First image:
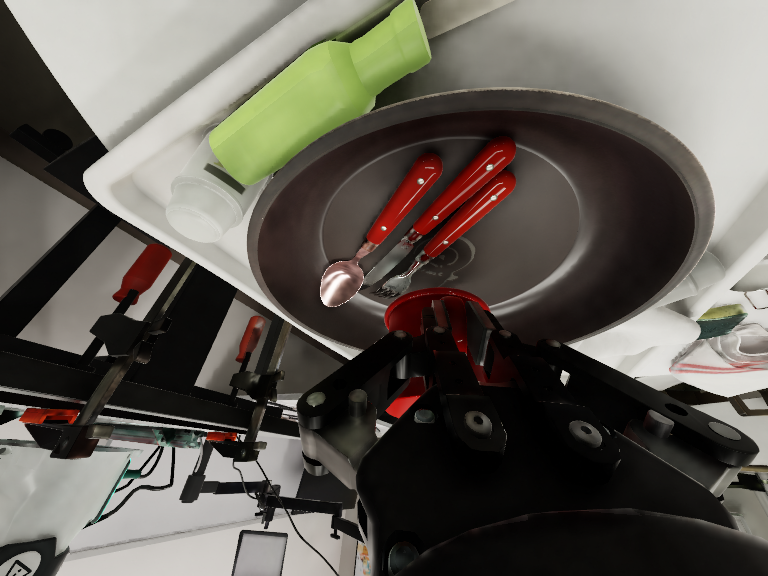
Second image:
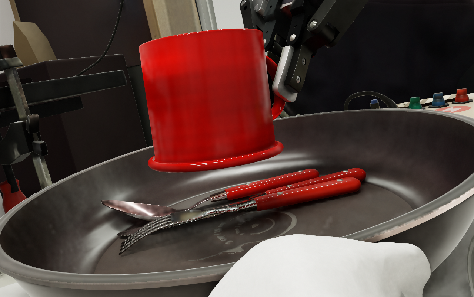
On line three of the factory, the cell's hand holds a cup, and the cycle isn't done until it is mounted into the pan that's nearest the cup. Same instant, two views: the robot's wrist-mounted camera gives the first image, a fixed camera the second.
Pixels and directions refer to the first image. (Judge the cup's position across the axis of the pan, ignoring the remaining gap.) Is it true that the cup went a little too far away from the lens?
Yes

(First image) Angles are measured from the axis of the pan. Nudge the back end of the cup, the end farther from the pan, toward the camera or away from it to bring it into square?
Away from it

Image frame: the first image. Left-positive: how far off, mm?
5.0 mm

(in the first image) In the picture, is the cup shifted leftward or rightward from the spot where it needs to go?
It's shifted leftward.

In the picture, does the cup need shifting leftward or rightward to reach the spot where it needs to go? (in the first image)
It needs shifting rightward.
